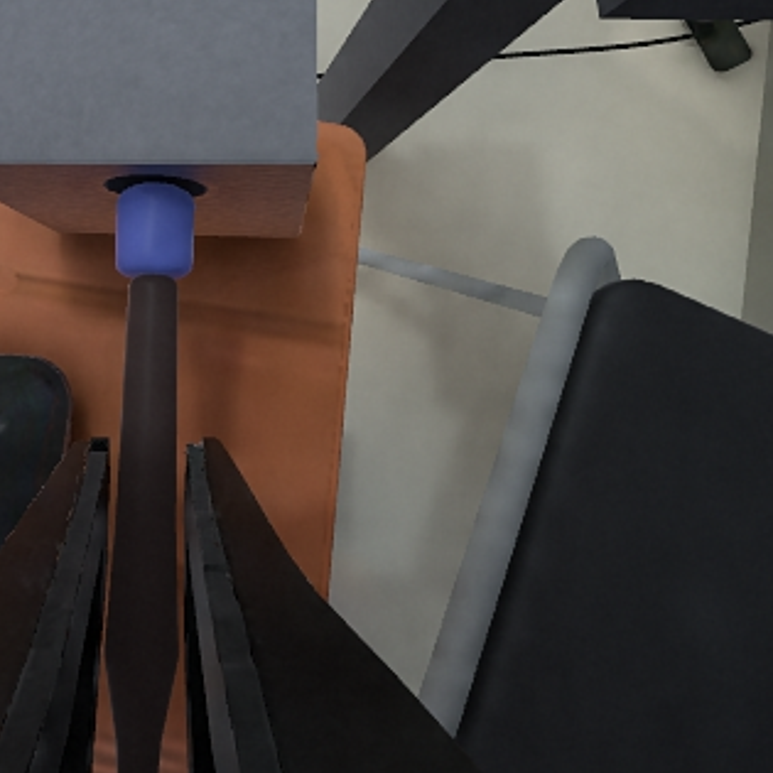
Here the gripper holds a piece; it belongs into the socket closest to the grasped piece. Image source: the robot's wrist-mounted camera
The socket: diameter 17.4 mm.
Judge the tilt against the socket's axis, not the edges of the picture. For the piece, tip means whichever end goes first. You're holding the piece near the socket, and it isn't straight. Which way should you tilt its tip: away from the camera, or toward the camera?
toward
